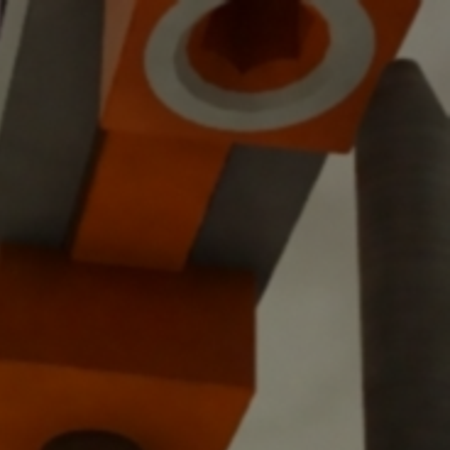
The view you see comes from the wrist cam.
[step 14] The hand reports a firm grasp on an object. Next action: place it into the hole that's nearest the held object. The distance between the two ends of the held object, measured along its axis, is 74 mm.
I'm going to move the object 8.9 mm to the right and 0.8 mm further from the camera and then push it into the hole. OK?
Not yet. That move goes the wrong way. Tilt the object's back end 15 degrees nearer to the camera, pivoting on its leading end. Shift the object 8.9 mm to the left and 0.8 mm further from the camera. Then slide it straight in.
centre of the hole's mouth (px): [257, 55]
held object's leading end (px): [400, 63]
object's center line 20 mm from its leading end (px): [411, 350]
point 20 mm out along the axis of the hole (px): [258, 291]
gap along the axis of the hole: 2.9 mm
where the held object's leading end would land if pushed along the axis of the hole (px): [398, 30]
